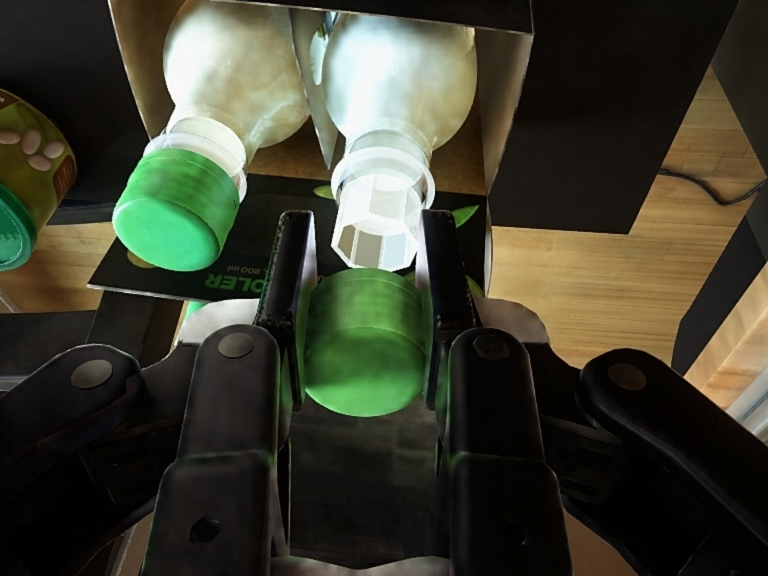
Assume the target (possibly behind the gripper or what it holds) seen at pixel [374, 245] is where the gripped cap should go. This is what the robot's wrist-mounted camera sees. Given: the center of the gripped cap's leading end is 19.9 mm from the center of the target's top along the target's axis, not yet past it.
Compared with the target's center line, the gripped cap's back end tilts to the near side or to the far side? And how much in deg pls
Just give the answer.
near side, 12.7°
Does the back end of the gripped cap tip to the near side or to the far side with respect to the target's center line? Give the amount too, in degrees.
near side, 12.7°
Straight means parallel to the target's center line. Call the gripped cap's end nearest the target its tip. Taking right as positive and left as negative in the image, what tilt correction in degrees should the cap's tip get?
4.6°
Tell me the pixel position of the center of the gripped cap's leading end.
(366, 315)
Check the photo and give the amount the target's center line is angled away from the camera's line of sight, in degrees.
47.4°
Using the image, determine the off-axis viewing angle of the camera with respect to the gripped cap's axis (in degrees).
42.1°
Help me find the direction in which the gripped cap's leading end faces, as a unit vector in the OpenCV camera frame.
[-0.01, -0.63, 0.77]
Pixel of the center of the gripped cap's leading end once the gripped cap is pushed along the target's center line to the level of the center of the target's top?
(376, 247)
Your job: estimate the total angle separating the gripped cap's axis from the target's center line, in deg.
13.5°
